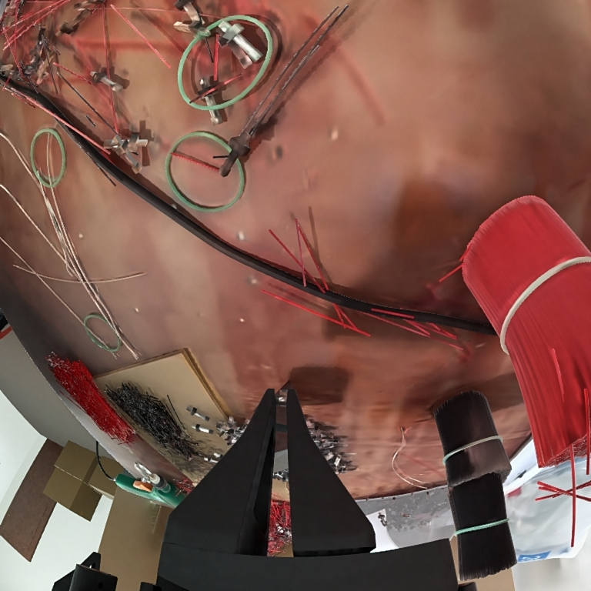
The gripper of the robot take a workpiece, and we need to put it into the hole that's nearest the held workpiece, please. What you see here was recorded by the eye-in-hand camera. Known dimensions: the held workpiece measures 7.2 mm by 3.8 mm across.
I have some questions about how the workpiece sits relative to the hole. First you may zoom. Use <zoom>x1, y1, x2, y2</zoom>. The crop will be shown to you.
<zoom>210, 340, 320, 450</zoom>
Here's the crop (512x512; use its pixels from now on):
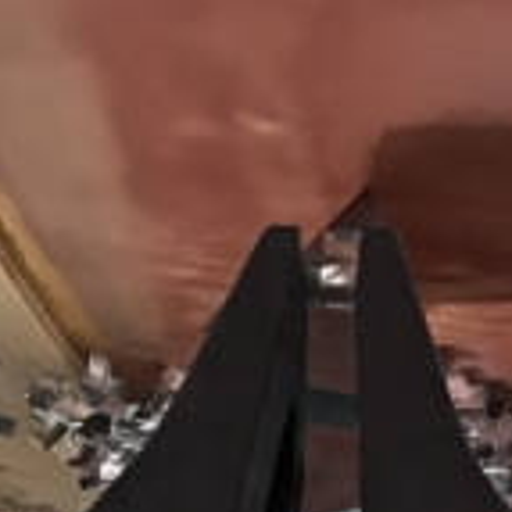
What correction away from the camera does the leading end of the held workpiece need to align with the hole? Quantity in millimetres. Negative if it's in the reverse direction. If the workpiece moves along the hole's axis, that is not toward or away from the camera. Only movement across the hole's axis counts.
0.2
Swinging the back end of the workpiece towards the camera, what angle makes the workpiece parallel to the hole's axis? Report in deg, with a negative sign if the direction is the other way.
-18
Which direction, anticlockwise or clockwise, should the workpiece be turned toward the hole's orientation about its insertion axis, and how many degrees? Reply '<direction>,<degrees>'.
clockwise,10
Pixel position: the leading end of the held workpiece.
(332, 301)
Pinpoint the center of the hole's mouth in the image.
(321, 407)
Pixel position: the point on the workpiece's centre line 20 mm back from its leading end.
(343, 242)
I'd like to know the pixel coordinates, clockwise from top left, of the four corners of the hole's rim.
(290, 382), (360, 395), (353, 431), (282, 418)
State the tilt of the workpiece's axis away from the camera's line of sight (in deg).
16°
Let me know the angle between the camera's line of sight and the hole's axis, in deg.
30°
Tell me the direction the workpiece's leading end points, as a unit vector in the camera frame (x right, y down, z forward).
[-0.09, 0.60, 0.80]
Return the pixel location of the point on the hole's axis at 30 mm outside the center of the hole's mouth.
(339, 262)
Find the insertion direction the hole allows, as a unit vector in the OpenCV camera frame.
[-0.10, 0.81, 0.57]
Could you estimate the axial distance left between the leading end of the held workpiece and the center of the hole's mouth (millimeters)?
23.0 mm
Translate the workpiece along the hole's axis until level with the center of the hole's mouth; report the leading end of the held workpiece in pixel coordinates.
(320, 408)
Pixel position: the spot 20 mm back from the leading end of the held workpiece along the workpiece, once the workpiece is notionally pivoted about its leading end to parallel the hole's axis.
(346, 184)
